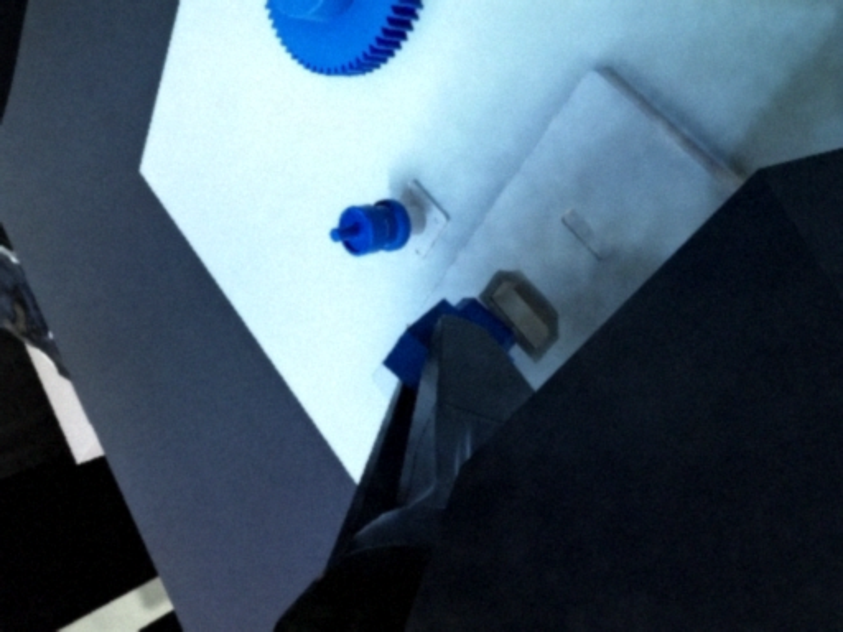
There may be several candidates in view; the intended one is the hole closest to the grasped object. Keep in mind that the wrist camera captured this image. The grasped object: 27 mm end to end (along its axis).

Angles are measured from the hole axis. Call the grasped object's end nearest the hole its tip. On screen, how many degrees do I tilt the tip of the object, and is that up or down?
13.5°, down
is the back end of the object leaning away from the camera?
no
